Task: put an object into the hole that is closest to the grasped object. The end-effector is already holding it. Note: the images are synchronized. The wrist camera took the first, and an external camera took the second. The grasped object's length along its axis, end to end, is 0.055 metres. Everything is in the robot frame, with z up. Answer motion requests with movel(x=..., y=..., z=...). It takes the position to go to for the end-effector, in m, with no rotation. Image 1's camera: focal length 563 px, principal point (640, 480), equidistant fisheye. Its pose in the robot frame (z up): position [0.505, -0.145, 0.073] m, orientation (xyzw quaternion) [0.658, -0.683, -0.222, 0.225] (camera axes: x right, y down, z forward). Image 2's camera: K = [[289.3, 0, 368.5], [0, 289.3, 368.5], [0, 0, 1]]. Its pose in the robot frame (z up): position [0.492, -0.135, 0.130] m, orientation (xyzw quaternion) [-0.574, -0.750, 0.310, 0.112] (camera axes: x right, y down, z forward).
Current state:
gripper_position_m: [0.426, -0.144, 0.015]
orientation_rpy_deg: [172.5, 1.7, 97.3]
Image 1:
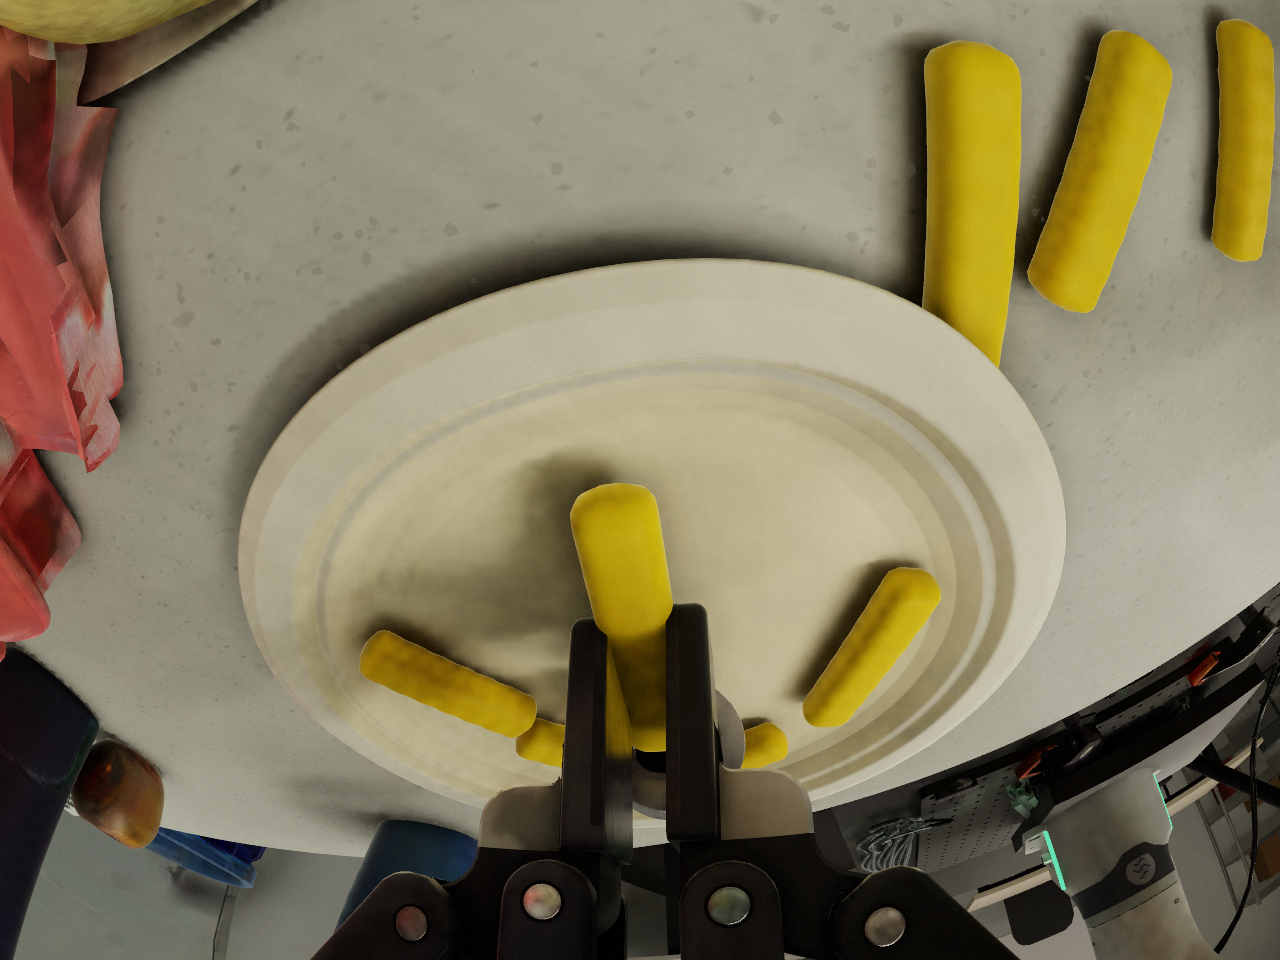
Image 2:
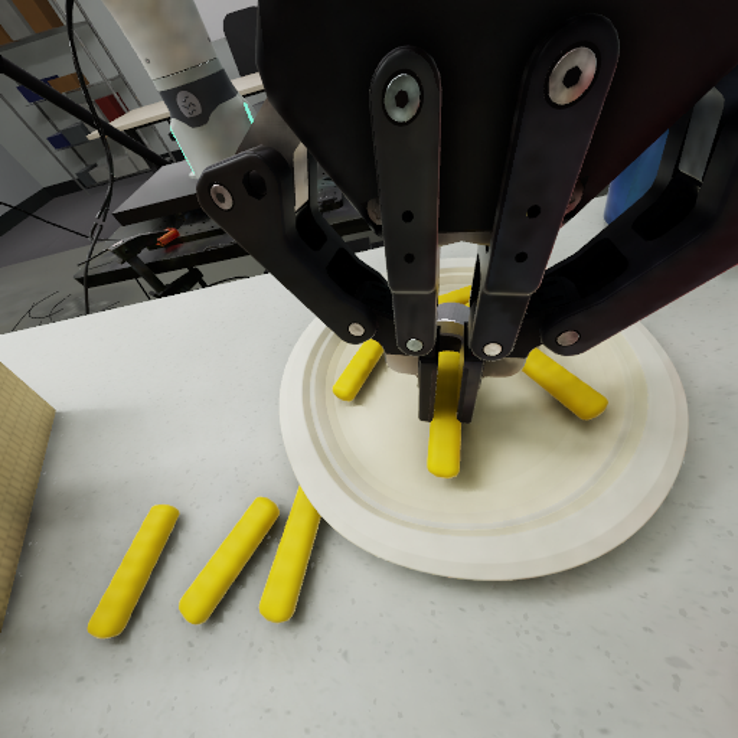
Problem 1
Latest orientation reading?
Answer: [172.5, 1.7, 97.3]
